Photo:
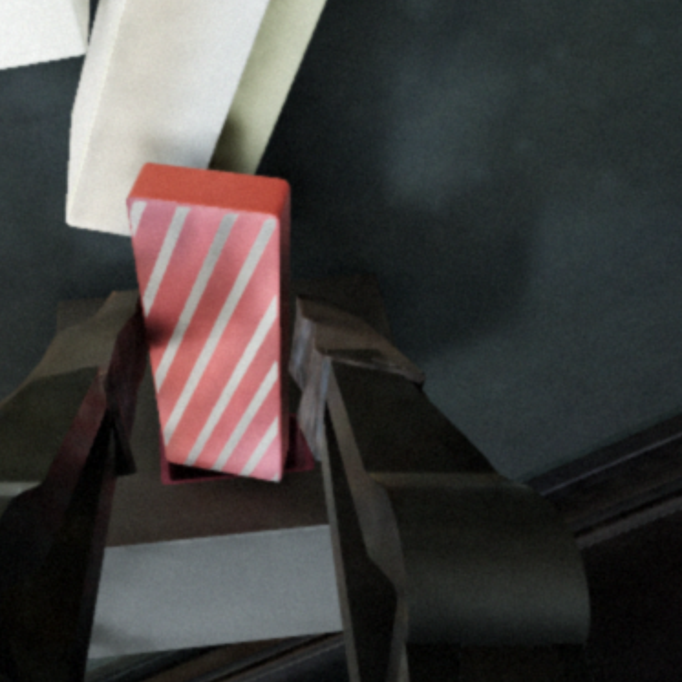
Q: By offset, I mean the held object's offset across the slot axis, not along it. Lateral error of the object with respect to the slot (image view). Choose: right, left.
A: Left
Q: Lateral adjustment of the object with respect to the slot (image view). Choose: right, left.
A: Right
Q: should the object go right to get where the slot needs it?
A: yes
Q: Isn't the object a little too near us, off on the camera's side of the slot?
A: Yes
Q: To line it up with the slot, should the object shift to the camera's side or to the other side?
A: the other side
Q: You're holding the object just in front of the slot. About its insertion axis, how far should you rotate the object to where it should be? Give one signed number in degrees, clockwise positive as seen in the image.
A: -19°
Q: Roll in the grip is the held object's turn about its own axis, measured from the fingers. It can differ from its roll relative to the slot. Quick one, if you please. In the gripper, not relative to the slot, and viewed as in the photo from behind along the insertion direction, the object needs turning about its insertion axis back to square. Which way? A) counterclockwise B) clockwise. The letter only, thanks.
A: A
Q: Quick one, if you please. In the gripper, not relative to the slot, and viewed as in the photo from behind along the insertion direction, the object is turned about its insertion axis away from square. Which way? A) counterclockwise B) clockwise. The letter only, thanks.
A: B
